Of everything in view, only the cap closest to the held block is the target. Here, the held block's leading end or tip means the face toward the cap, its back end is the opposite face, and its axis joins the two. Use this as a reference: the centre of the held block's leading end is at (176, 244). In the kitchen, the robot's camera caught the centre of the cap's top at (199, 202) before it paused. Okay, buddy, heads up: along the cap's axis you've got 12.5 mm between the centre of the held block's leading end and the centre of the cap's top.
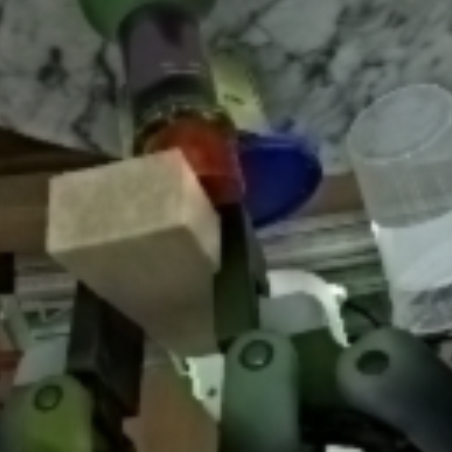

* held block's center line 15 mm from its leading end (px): (183, 307)
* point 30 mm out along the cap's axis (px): (227, 315)
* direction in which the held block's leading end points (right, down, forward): [-0.13, -0.79, 0.60]
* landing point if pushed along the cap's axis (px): (166, 198)
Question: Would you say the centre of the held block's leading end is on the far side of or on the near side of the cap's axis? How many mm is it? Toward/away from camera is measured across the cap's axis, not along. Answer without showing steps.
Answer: near side, 5 mm
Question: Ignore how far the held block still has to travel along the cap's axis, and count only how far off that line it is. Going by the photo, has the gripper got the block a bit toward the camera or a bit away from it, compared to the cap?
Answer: A bit toward the camera, 5 mm.
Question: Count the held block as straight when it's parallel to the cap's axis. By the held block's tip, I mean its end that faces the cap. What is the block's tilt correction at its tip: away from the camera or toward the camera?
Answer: The tip needs 3° away from the camera.
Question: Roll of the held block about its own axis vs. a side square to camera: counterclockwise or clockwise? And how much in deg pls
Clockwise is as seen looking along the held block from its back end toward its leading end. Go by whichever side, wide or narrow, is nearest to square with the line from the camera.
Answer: counterclockwise, 15 degrees
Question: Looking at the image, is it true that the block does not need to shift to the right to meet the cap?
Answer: No
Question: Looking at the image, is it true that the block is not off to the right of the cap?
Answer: Yes
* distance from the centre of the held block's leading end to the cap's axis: 9 mm
